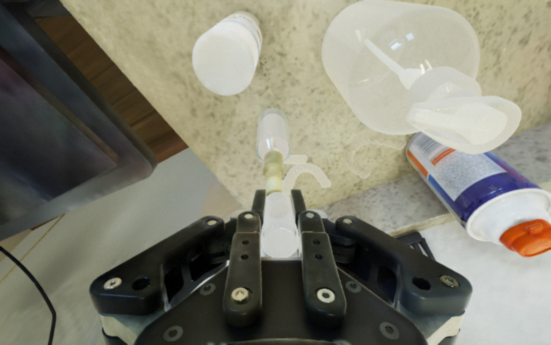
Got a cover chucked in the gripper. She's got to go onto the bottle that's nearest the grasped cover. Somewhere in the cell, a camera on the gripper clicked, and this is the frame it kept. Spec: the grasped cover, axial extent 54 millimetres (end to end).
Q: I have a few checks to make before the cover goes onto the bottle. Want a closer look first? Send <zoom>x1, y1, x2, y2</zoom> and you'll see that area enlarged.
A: <zoom>220, 170, 330, 280</zoom>
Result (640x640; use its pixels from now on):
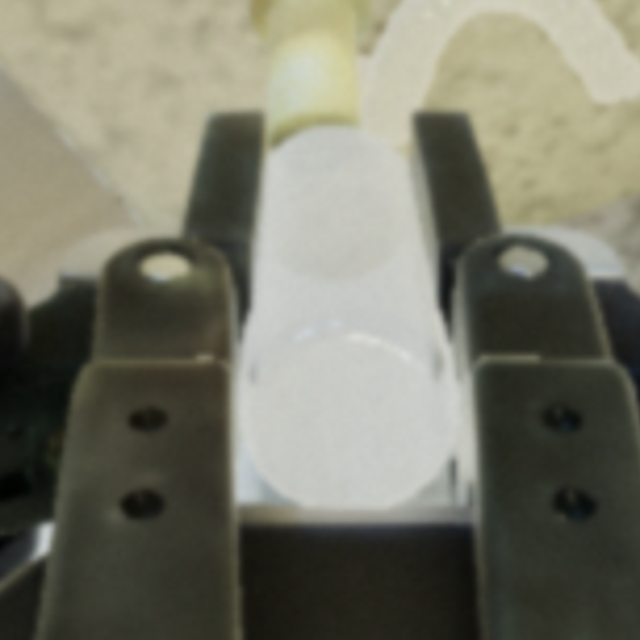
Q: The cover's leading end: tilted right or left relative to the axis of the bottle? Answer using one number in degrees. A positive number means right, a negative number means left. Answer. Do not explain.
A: -1
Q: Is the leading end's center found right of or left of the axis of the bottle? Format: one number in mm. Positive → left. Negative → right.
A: -2.3
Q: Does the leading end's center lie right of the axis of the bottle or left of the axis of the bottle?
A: right
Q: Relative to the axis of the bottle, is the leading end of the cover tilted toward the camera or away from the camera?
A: away
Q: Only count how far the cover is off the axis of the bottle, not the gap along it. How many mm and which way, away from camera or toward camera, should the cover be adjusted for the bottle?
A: 5.4 mm toward the camera.
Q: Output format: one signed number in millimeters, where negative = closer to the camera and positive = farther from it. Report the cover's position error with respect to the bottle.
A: 5.4
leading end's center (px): (334, 203)
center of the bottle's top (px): (314, 145)
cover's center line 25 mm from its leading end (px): (339, 282)
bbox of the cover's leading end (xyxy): [251, 125, 417, 280]
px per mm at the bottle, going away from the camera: 5.8
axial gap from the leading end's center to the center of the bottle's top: 5.1 mm
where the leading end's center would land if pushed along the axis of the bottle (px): (333, 176)
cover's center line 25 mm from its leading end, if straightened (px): (338, 361)
